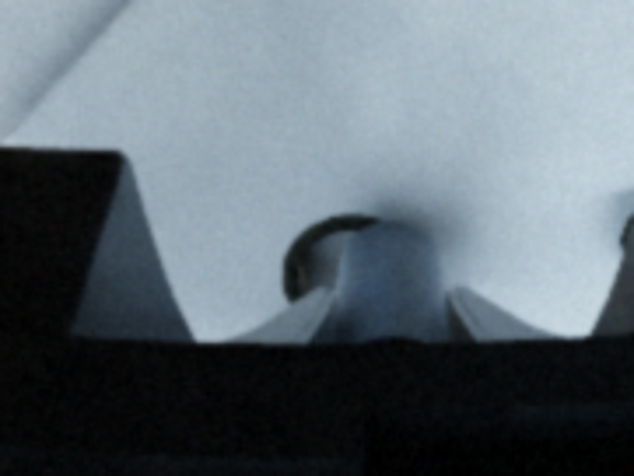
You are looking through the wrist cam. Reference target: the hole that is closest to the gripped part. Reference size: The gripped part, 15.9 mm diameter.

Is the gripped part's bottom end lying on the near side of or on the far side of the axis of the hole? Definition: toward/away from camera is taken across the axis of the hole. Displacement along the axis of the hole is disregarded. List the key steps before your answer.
Leading end at [391, 268], hole at [351, 279]
Gap along the axis ≈ 3.9 mm
Pushed straight in, it lands at [391, 258]
Its miss has a component of 23.0 px to the near side
Scale that way ≈ 5.66 px/mm
Offset = 23.0 / 5.66 = 4.1 mm
Answer: near side
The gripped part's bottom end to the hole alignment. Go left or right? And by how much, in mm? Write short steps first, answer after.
Leading end at [391, 268], hole at [351, 279]
Gap along the axis ≈ 3.9 mm
Pushed straight in, it lands at [391, 258]
Its miss has a component of 38.8 px right
Scale that way ≈ 6.35 px/mm
Offset = 38.8 / 6.35 = 6.1 mm
Answer: 6.1 mm left
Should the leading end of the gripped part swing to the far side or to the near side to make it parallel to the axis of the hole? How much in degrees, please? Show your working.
Leading end at [391, 268]
30 mm back along its center line: [392, 339]
If it were straight, that would be at [390, 359]
The difference has a component of 19.7 px to the near side
At about 6.52 px/mm, that's 19.7 / 6.52 = 3.0 mm
Its tail end leans asin(3.0 / 30) = 6° that way, so its leading end points to the far side
Answer: 6° to the near side
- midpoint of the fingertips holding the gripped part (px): [386, 312]
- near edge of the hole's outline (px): [353, 230]
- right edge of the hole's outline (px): [405, 281]
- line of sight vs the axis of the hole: 25°
